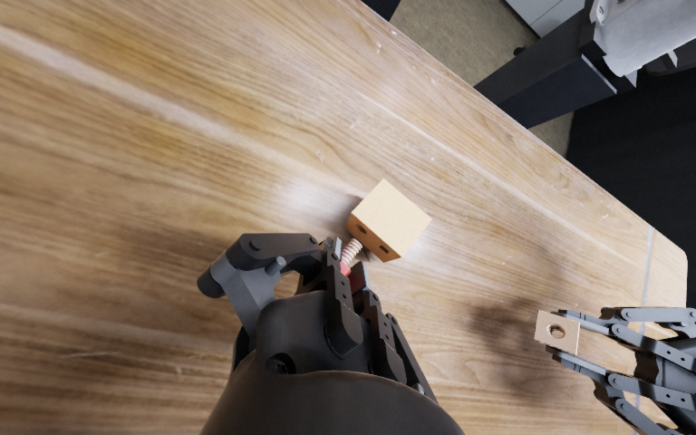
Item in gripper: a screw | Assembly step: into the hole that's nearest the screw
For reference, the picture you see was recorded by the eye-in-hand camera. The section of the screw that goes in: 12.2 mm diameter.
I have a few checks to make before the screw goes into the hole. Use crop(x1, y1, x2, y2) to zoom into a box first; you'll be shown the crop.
crop(300, 180, 400, 280)
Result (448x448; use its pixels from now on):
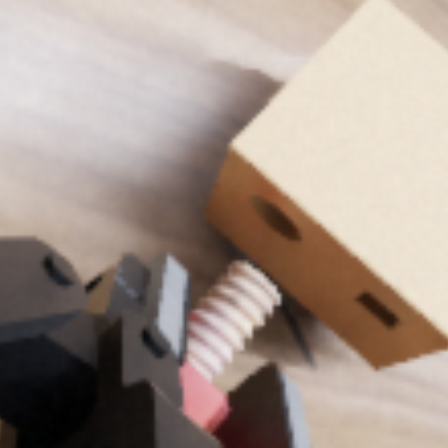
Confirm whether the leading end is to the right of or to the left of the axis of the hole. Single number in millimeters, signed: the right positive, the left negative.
5.8
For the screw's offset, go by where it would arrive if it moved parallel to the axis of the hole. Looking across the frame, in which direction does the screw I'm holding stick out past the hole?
To the right.
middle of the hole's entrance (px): [275, 218]
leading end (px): [259, 280]
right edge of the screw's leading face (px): [283, 301]
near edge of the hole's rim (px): [281, 210]
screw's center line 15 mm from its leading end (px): [208, 338]
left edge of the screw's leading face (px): [236, 259]
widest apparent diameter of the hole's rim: 67 px
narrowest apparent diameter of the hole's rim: 19 px
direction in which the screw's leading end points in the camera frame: [0.66, -0.70, 0.27]
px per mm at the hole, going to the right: 5.1
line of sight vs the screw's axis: 78°
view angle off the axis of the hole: 73°
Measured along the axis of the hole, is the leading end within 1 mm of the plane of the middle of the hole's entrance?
no
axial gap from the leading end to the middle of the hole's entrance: 11.4 mm
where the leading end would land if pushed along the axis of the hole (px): [297, 238]
